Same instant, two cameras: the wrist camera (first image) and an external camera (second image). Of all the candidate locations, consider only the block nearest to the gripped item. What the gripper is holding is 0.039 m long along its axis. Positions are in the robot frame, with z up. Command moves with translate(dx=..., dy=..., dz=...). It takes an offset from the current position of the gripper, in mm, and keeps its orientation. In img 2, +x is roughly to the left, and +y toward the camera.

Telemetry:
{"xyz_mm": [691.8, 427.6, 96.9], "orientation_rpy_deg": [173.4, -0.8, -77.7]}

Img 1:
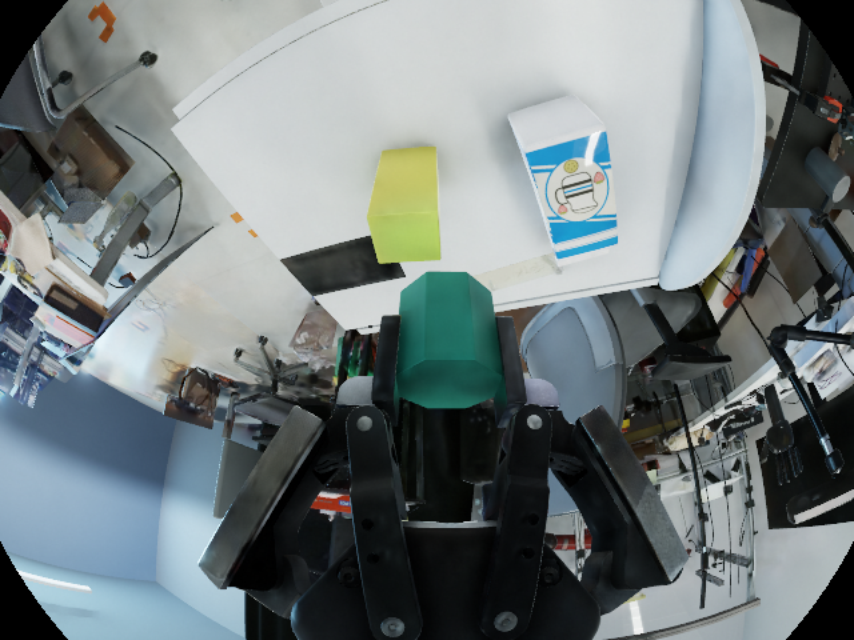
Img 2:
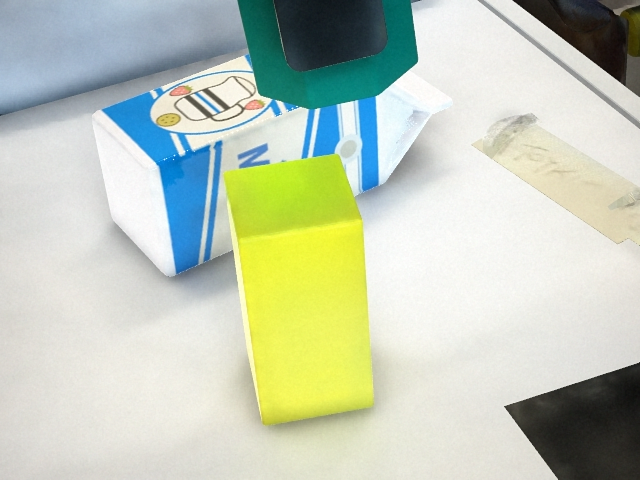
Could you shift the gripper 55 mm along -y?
translate(dx=0.0, dy=-55.0, dz=0.0)

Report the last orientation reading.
[173.4, -0.8, -77.7]
